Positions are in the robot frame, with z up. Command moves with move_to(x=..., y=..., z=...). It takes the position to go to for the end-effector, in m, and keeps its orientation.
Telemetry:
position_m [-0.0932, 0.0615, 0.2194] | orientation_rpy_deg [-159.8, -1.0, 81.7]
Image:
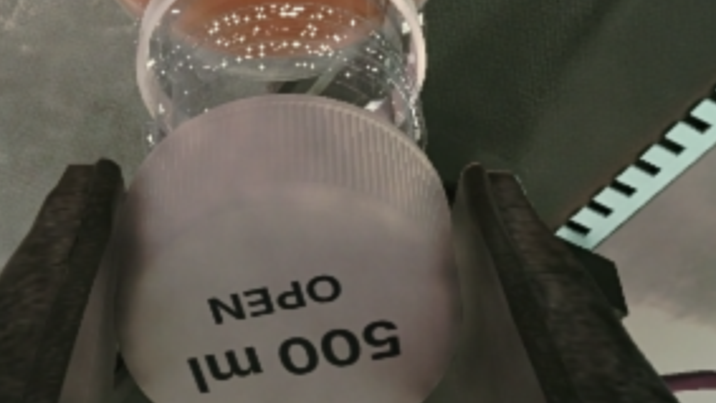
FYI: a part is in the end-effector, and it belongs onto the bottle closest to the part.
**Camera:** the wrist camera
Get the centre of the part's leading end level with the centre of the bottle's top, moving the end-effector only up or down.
move_to(x=-0.0932, y=0.0615, z=0.2112)
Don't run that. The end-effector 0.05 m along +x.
move_to(x=-0.0432, y=0.0615, z=0.2194)
